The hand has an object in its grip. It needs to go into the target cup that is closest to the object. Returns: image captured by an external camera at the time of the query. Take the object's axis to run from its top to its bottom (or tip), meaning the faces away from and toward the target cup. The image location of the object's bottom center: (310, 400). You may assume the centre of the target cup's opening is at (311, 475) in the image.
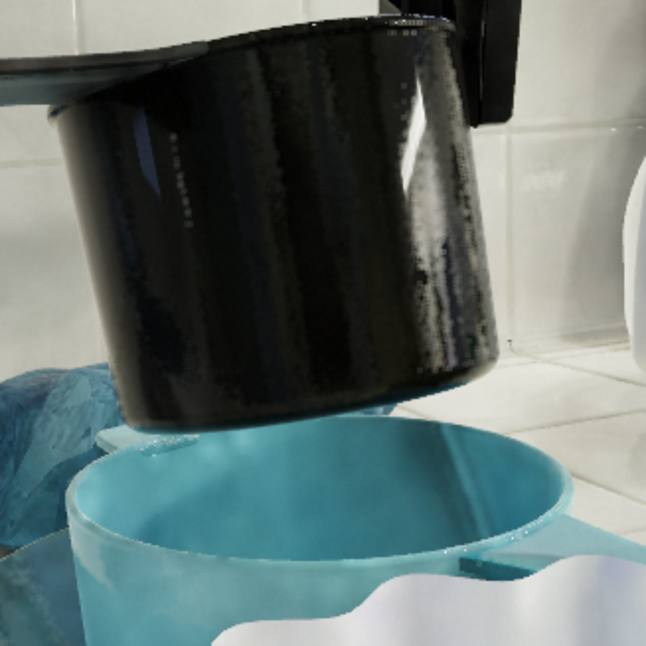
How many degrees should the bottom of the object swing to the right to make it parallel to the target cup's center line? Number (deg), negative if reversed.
-7.3
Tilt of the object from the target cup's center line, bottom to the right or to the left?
Right
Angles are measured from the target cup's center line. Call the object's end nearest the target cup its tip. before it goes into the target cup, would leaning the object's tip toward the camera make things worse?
yes
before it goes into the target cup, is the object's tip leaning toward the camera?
yes
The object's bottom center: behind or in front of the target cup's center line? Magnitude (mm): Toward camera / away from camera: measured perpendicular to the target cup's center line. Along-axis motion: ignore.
1.2 mm in front
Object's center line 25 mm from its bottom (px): (286, 268)
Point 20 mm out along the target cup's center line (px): (306, 372)
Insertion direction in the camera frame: [0.06, 0.98, 0.17]
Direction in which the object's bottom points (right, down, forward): [0.18, 0.98, 0.04]
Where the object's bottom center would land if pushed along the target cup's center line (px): (313, 477)
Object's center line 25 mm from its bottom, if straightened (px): (303, 267)
